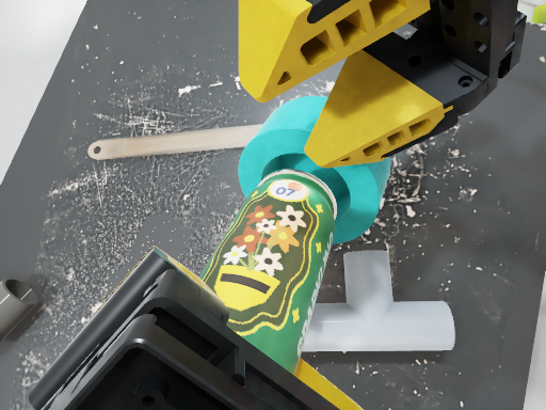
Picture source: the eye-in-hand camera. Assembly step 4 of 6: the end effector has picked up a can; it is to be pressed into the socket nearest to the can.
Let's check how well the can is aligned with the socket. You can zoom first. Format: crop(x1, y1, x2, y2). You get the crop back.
crop(130, 40, 470, 380)
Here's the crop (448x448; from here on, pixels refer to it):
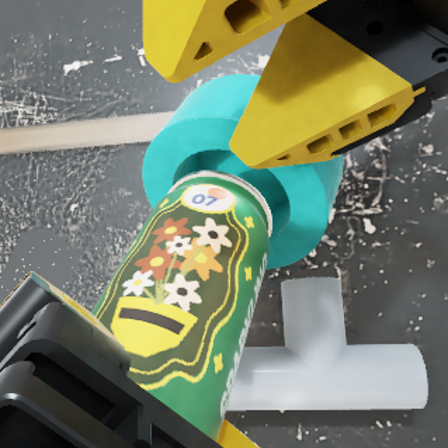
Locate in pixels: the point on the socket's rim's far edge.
(210, 237)
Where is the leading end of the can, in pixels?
(217, 216)
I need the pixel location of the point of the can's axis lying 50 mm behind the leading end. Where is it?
(185, 290)
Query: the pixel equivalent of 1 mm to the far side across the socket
1.5
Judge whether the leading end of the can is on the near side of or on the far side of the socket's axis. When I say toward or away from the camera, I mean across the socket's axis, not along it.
far side
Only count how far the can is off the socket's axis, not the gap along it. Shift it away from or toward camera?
Toward
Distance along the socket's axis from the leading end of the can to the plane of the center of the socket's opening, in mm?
10 mm
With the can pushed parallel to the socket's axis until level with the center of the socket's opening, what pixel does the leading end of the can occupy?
(224, 203)
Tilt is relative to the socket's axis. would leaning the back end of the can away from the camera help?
yes
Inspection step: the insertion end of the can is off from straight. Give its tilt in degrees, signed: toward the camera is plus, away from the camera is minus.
-6.0°
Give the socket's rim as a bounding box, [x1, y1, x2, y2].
[172, 149, 290, 247]
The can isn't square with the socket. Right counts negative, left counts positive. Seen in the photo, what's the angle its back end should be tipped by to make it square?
3.0°
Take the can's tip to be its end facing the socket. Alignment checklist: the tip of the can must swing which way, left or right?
right
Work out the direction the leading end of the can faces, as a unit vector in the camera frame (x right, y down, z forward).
[0.30, -0.60, 0.74]
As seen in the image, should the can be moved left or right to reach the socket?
Right
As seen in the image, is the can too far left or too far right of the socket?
Too far left
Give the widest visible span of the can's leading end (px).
110 px
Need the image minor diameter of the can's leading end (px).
83 px
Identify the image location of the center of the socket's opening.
(229, 201)
